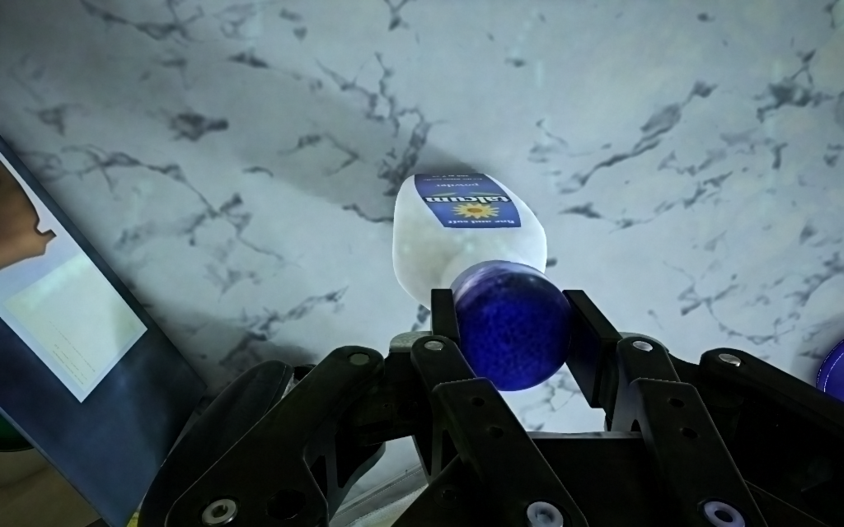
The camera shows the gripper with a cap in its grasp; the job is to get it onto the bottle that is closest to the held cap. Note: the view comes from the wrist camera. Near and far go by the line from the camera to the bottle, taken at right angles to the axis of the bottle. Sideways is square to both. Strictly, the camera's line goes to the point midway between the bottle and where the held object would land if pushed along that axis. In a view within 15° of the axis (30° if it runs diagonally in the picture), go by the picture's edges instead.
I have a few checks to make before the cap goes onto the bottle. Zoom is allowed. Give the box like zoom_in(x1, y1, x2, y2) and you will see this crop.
zoom_in(370, 160, 580, 370)
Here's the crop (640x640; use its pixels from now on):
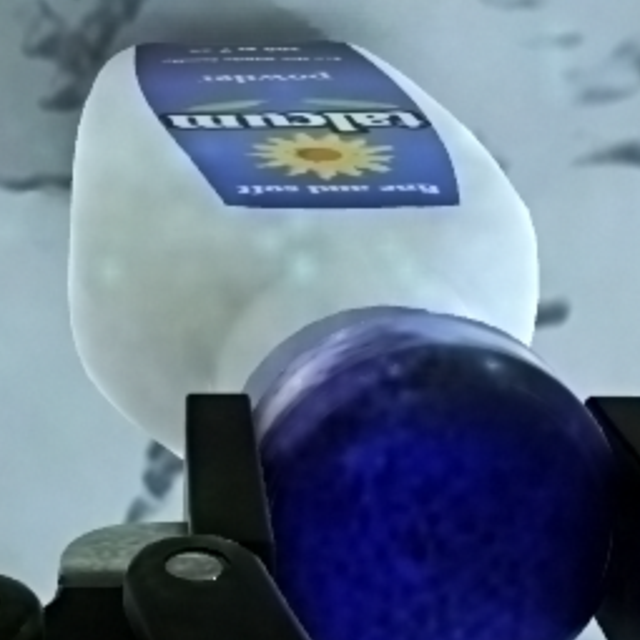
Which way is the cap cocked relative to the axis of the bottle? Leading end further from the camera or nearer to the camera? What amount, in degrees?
further, 8 degrees
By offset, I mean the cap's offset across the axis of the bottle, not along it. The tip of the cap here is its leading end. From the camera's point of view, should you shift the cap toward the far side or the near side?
The far side
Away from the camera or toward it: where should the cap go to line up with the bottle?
Away from it
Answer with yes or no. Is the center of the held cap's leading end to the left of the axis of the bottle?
no
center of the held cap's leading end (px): (410, 483)
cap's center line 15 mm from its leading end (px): (436, 536)
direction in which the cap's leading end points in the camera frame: [-0.02, -0.26, 0.97]
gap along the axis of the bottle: 16.3 mm
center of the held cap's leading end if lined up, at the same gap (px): (402, 508)
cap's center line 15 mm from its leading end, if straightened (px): (443, 553)
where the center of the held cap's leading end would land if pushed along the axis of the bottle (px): (379, 419)
